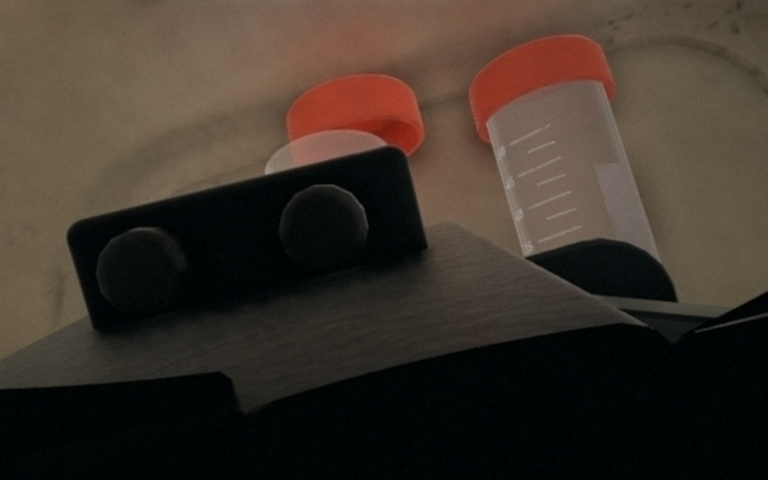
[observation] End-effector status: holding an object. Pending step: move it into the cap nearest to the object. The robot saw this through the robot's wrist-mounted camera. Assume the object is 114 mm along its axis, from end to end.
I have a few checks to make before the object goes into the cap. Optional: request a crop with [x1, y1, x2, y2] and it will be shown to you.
[80, 0, 500, 420]
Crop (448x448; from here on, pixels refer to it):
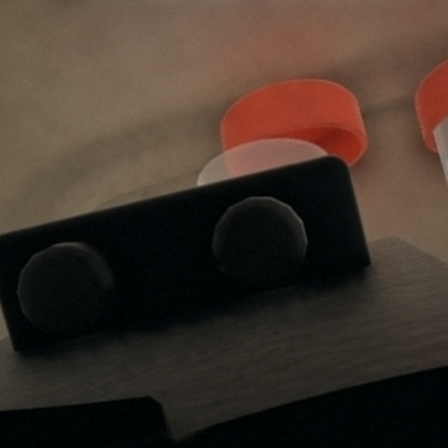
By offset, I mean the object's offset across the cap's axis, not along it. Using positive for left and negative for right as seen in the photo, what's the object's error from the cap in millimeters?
+8.3 mm
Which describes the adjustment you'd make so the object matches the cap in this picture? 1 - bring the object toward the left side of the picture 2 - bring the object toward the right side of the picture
2
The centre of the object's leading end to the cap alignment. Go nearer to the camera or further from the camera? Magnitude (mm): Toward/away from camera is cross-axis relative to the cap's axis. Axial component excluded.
further, 13.4 mm
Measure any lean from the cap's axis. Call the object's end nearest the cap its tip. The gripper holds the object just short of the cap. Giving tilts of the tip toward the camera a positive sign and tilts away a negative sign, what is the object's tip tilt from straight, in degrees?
-7°
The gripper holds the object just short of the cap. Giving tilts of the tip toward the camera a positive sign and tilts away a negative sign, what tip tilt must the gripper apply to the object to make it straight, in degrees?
+7°
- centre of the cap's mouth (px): [298, 159]
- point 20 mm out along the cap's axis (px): [314, 235]
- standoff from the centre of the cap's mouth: 8.8 mm
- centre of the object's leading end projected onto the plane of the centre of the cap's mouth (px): [258, 142]
